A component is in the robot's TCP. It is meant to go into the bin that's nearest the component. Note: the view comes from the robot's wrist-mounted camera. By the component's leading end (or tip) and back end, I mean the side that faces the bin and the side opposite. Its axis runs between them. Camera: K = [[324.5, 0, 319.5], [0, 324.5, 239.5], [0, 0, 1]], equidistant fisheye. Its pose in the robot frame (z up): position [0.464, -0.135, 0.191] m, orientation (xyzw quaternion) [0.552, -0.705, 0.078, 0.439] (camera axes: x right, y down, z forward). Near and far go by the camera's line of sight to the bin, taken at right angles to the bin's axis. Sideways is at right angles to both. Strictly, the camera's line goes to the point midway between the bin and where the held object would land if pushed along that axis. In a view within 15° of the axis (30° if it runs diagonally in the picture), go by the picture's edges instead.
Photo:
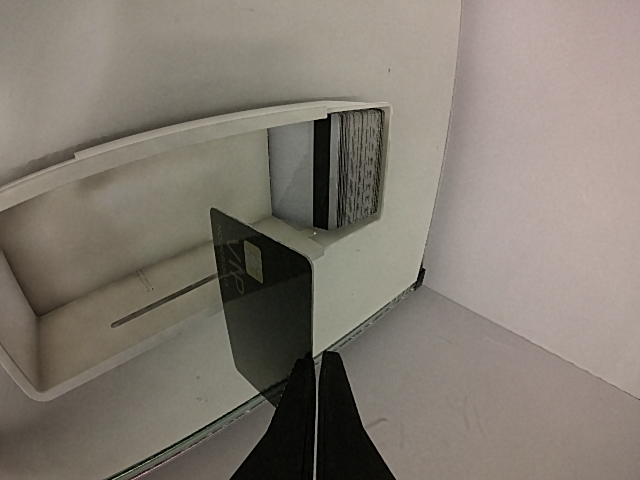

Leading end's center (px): [223, 301]
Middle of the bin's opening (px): [237, 219]
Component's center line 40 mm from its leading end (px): [283, 353]
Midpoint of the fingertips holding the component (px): [309, 371]
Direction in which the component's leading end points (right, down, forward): [-0.71, -0.32, 0.63]
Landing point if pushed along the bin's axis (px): [190, 267]
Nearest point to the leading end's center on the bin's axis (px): [276, 243]
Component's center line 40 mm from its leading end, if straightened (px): [283, 357]

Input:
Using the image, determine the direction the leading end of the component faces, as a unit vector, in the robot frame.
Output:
[-0.06, 0.01, -1.00]

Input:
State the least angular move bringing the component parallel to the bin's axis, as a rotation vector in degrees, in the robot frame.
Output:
[0, -3, 0]

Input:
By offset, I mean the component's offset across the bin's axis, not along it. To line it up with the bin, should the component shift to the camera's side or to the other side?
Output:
the other side

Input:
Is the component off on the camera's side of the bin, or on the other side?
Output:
the camera's side

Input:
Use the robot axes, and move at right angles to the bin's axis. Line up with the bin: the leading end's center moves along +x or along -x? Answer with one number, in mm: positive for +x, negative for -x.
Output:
15

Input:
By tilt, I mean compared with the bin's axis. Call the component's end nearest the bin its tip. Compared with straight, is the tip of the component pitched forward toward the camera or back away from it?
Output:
The tip is pitched back away from the camera.

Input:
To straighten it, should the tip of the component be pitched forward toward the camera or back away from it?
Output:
The tip should be pitched forward toward the camera.

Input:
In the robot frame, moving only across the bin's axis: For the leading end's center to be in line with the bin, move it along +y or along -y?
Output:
-y

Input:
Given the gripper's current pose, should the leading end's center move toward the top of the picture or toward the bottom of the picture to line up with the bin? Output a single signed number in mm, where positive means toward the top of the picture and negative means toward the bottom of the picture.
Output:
34

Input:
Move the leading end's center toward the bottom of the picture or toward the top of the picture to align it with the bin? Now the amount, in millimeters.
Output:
Up, 34 mm

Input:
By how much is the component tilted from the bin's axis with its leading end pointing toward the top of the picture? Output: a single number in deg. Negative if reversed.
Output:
-2.1

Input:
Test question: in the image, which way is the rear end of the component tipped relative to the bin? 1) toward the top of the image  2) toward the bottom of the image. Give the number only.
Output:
1
